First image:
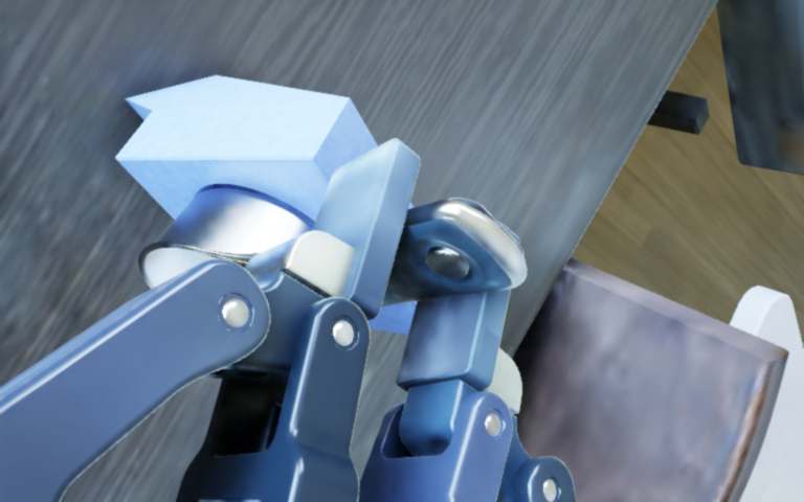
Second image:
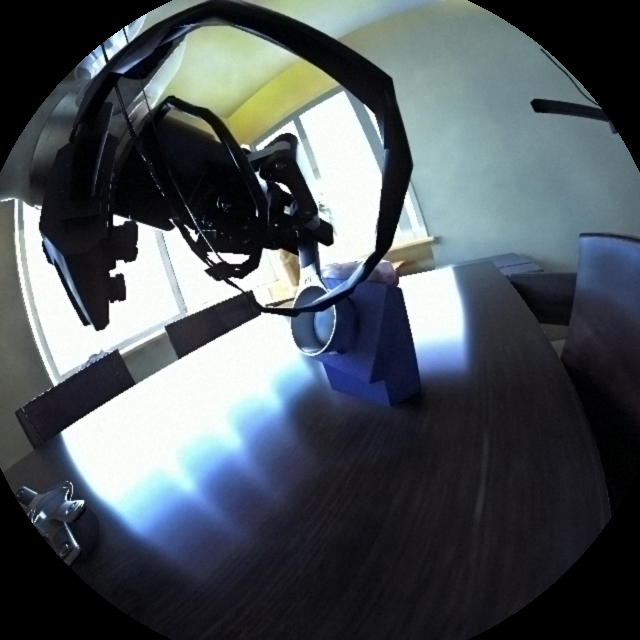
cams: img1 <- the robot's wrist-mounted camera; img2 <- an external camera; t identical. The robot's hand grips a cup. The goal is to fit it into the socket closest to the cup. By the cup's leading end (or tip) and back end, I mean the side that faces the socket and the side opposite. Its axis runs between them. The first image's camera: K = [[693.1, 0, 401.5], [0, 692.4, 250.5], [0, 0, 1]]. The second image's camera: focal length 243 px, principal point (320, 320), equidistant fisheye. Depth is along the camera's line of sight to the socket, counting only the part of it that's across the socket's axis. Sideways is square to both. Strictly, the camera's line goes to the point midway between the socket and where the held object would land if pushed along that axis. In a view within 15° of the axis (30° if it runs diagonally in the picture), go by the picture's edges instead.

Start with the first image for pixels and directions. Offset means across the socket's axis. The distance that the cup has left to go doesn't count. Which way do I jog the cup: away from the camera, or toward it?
away
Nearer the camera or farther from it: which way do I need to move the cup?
Farther from it.
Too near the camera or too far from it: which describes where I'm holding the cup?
Too near the camera.
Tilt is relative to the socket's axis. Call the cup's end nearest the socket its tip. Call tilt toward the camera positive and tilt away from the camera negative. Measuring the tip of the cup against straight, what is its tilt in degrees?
-2°
